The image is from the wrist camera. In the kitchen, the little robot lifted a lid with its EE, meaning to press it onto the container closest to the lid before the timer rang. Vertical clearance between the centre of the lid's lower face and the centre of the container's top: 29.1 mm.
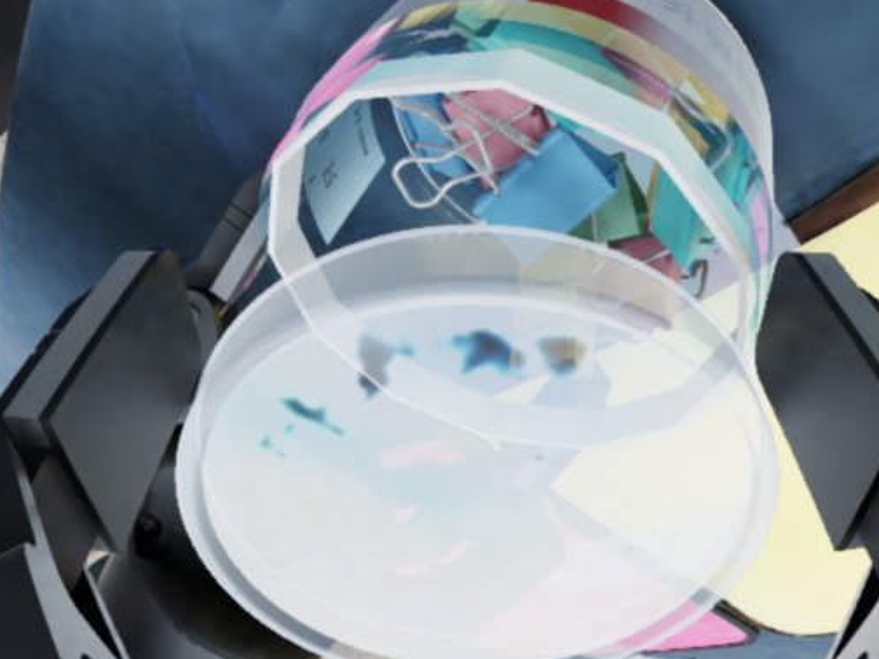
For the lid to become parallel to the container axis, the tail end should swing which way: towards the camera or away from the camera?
Away

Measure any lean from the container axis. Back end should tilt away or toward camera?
away

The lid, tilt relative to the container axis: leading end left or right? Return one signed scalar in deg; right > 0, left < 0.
-13

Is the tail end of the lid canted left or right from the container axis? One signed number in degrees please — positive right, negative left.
13

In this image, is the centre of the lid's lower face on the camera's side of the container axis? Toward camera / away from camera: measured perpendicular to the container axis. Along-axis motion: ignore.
No

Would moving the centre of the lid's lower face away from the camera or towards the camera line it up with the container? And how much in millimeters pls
Towards, 14.3 mm

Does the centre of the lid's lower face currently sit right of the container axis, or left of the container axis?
Right

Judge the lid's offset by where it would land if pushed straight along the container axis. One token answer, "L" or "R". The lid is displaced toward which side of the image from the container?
R

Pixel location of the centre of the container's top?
(492, 306)

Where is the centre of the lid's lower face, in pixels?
(477, 490)

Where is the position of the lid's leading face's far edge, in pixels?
(437, 636)

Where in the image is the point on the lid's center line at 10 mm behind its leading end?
(477, 533)

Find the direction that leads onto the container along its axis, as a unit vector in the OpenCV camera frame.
[0.26, -0.71, 0.65]

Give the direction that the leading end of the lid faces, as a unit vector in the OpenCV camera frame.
[-0.05, -0.52, 0.86]

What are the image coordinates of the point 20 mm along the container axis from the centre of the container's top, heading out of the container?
(458, 392)

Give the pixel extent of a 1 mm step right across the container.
5.4

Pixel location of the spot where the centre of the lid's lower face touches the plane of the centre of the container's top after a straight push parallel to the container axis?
(520, 365)

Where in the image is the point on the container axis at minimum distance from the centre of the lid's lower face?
(440, 436)

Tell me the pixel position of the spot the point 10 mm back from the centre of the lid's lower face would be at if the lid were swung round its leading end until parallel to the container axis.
(460, 539)
